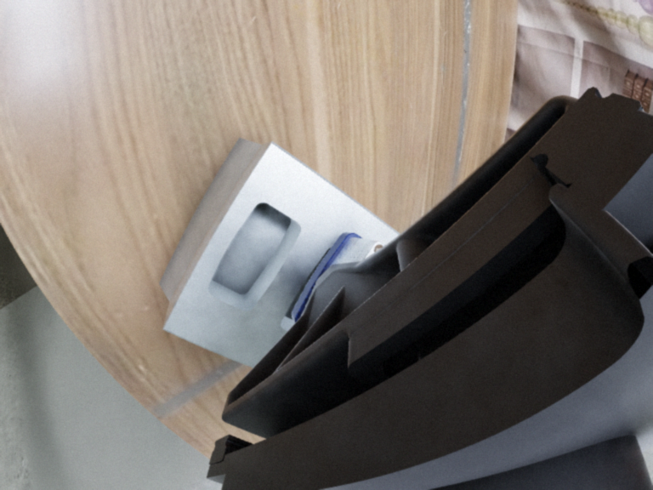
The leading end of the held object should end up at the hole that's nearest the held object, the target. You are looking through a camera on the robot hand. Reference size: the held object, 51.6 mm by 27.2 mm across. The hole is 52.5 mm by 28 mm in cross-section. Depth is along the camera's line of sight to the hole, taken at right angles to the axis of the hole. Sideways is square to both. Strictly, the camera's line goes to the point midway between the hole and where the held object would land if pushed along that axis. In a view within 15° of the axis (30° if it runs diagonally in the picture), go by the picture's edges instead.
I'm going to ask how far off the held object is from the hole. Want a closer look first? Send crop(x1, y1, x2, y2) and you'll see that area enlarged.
crop(200, 130, 450, 380)
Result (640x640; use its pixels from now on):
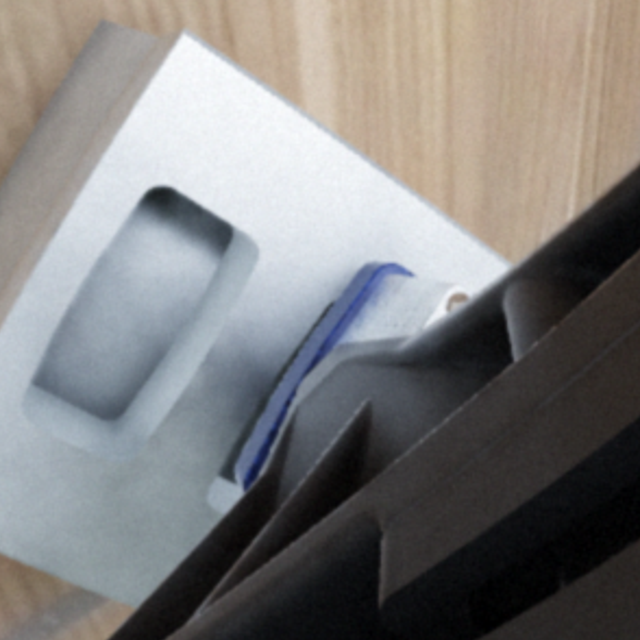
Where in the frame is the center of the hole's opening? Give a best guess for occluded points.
(316, 426)
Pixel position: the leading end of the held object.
(345, 395)
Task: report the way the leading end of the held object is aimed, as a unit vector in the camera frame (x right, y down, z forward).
[-0.28, -0.08, 0.96]
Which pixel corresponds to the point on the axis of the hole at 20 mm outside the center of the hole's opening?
(351, 468)
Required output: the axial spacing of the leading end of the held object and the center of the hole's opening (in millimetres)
7.1
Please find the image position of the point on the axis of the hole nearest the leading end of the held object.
(327, 440)
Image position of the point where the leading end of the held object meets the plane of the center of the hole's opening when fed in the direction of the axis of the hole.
(333, 383)
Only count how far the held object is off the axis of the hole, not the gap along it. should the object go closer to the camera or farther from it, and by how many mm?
farther from the camera, 4.9 mm
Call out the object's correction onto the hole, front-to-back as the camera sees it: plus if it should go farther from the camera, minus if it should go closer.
+4.9 mm
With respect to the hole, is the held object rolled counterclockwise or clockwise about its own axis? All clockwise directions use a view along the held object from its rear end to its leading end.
Clockwise
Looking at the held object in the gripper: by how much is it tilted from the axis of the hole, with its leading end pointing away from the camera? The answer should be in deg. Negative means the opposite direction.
10
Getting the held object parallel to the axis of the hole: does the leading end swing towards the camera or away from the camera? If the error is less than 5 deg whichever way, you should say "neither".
Towards
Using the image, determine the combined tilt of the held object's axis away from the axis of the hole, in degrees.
11
